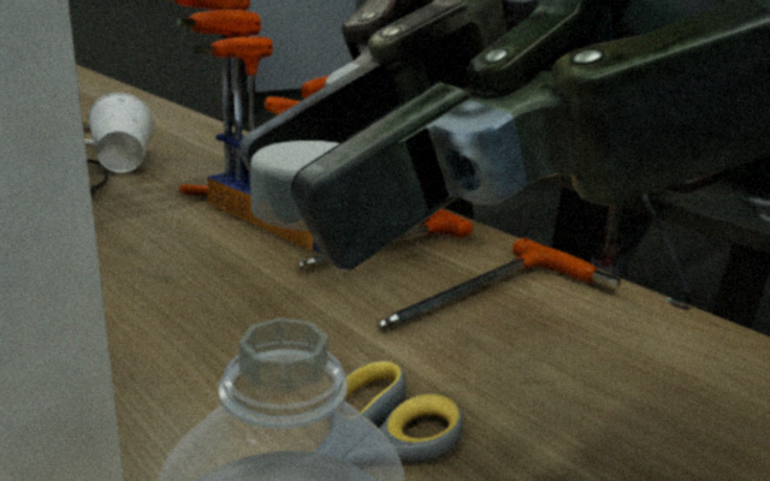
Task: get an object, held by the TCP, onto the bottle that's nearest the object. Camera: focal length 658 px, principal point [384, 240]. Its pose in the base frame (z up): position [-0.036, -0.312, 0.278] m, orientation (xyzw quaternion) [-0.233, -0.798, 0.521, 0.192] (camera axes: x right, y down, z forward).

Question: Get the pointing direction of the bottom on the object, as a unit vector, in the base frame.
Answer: [-0.01, -0.01, -1.00]
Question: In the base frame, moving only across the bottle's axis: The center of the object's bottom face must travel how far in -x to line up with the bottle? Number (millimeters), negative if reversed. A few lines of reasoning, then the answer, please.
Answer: Move right ≈ -5.8 mm, along [-0.88, 0.48, 0.00]
Move away from the camera ≈ 0.9 mm, along [-0.48, -0.88, 0.00]
x: -5.8 × -0.88 + 0.9 × -0.48 = 4.7 mm
=> -4.7
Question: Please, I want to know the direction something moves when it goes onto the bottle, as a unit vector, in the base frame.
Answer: [0.00, 0.00, -1.00]
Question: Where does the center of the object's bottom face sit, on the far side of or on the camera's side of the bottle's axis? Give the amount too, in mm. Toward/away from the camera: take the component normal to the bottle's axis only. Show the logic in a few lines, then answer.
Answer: Bottom at [312, 207], bottle at [284, 339]
Gap along the axis ≈ 32.6 mm
Pushed straight on, it lands at [309, 341]
Its miss has a component of 2.1 px towards the camera
Scale that way ≈ 2.3 px/mm
Offset = 2.1 / 2.3 = 0.9 mm
=> Camera's side, 0.9 mm
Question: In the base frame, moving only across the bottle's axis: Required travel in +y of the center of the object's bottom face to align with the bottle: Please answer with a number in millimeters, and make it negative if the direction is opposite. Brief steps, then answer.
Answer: Move right ≈ -5.8 mm, along [-0.88, 0.48, 0.00]
Move away from the camera ≈ 0.9 mm, along [-0.48, -0.88, 0.00]
y: -5.8 × 0.48 + 0.9 × -0.88 = -3.6 mm
=> -3.6
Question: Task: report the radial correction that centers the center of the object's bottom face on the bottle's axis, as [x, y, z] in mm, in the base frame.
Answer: [4.6, -3.5, 0.0]
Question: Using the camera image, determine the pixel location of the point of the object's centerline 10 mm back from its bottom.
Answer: [313, 161]
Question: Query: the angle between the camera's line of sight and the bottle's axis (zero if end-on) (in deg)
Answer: 59 degrees
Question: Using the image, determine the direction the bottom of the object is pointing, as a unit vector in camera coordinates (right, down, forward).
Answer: [-0.06, 0.92, 0.40]
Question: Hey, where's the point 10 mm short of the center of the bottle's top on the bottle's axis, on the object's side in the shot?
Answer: [284, 300]
